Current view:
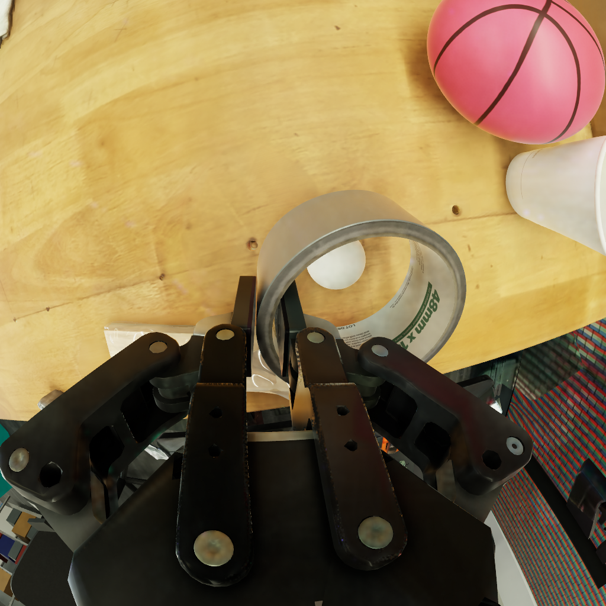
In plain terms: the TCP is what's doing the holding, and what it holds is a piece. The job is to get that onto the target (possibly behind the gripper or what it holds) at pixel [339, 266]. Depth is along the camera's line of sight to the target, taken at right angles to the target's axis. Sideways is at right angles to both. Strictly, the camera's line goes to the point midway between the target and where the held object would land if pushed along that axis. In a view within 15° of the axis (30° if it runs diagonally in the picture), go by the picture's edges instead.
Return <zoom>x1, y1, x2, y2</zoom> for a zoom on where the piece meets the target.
<zoom>210, 140, 470, 400</zoom>
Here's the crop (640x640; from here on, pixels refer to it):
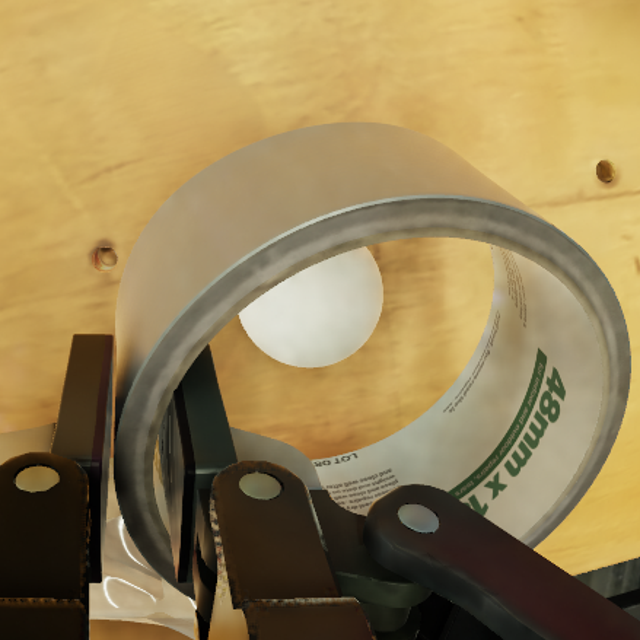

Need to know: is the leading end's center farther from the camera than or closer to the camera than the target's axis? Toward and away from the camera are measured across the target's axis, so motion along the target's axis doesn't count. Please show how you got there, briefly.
Leading end at [328, 323], target at [319, 311]
Gap along the axis ≈ 20.5 mm
Pushed straight on, it lands at [315, 301]
Its miss has a component of 11.1 px closer to the camera
Scale that way ≈ 3.93 px/mm
Offset = 11.1 / 3.93 = 2.8 mm
Answer: Closer

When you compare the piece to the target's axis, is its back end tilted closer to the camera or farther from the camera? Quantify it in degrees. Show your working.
If it were straight, the piece would be seen about 18° from end-on
It's seen about 32° from end-on
Its back end leans 32 - 18 = 14° farther from the camera, so its leading end points closer to the camera
Answer: 14 degrees farther
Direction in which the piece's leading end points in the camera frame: [-0.14, -0.56, 0.82]
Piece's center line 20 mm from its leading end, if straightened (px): [344, 351]
